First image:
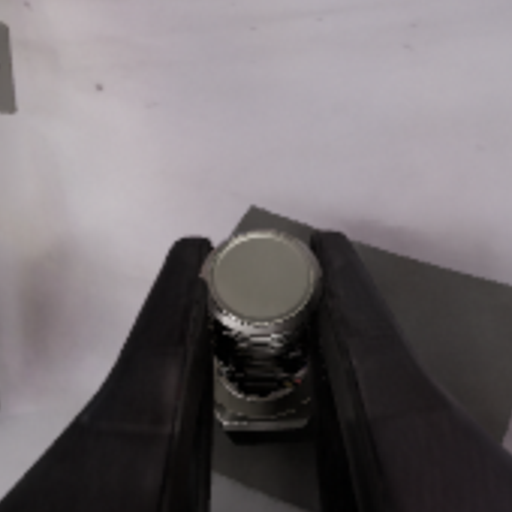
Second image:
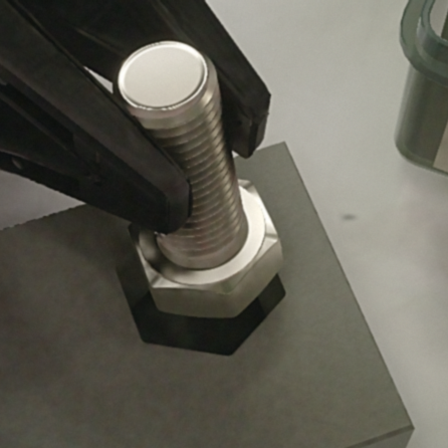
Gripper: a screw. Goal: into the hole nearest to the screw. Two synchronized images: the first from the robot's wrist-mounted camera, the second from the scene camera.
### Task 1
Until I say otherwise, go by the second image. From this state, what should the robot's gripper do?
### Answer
Swing the screw's tail end 9° right and 7° to the near side, pivoting on its bottom. Move the screw 1.6 mm left and 1.9 mm to the near side. Then guide it straight in.
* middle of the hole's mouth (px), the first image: (274, 380)
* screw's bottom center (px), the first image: (261, 372)
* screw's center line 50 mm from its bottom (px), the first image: (261, 276)
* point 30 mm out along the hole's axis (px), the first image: (274, 304)
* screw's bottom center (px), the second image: (209, 261)
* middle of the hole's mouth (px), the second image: (200, 280)
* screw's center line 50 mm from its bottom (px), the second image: (162, 76)
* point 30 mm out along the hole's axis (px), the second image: (202, 200)
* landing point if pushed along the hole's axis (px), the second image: (209, 271)
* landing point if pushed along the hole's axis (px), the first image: (261, 381)
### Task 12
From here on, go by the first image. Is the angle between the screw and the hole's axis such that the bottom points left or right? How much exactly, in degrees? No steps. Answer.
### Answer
left, 1°
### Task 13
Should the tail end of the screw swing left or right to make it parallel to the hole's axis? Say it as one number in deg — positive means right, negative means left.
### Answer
-1
